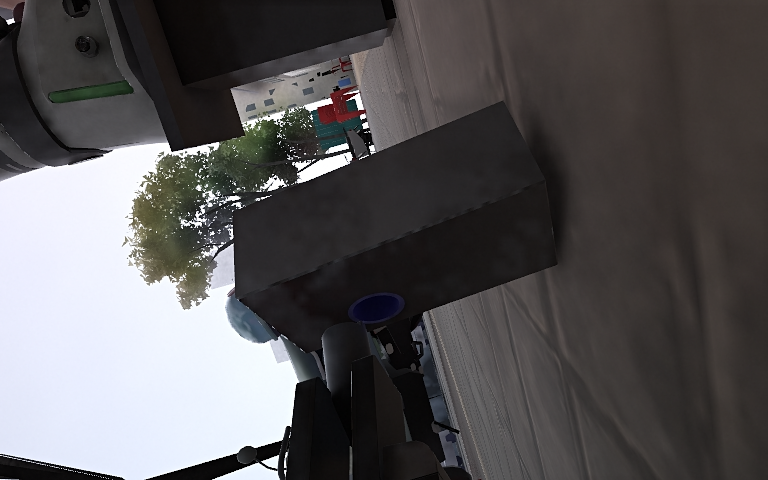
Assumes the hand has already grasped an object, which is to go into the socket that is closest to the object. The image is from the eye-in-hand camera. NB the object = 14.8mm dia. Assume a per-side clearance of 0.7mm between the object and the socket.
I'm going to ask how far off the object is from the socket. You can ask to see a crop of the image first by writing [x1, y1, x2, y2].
[220, 240, 420, 440]
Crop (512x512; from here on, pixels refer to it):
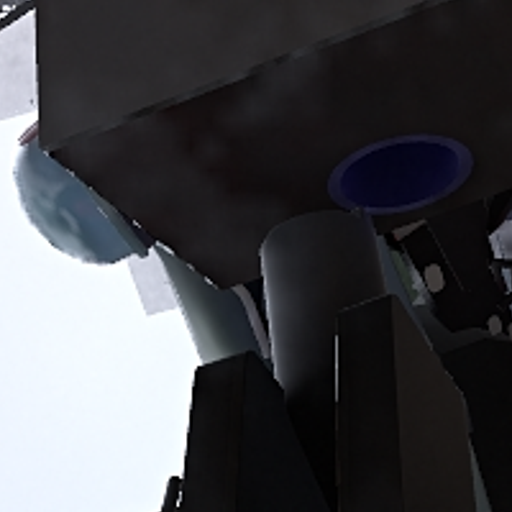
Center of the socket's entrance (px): (400, 175)
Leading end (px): (317, 228)
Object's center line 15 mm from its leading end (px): (335, 339)
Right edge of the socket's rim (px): (461, 163)
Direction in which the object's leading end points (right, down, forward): [-0.18, -0.78, 0.60]
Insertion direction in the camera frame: [-0.20, -0.78, 0.60]
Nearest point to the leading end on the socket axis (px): (411, 224)

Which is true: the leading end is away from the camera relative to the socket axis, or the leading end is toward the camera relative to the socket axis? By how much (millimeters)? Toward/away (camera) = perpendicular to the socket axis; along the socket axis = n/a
Toward, 4 mm

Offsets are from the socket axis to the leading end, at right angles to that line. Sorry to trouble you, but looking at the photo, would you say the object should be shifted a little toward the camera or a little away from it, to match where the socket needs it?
away
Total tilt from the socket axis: 0.7°
